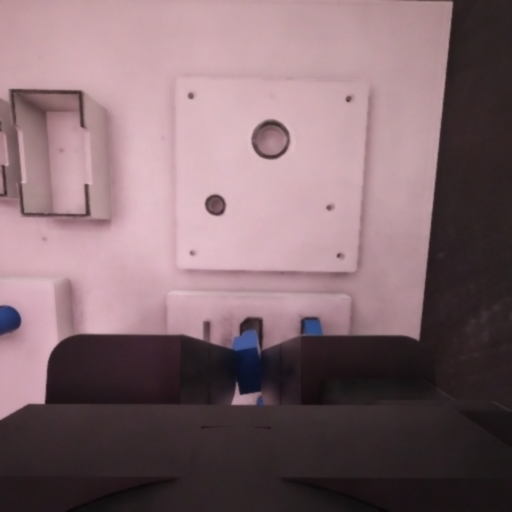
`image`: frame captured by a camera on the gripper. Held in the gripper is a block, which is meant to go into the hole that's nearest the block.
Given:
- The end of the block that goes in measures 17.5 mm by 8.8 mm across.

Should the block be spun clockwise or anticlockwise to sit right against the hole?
clockwise
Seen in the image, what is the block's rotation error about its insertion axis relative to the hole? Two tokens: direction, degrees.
anticlockwise 11
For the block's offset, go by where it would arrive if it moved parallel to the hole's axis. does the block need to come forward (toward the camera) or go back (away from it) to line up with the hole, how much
back, 3.8 mm
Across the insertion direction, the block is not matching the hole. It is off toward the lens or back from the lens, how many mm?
Toward the lens, 3.8 mm.
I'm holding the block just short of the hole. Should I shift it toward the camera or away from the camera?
I should shift it away from the camera.
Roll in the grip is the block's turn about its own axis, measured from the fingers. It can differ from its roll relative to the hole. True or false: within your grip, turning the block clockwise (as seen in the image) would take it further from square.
False
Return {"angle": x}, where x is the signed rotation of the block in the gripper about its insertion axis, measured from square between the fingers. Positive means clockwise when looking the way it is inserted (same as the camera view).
{"angle": -11}
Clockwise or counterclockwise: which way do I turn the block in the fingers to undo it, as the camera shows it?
clockwise
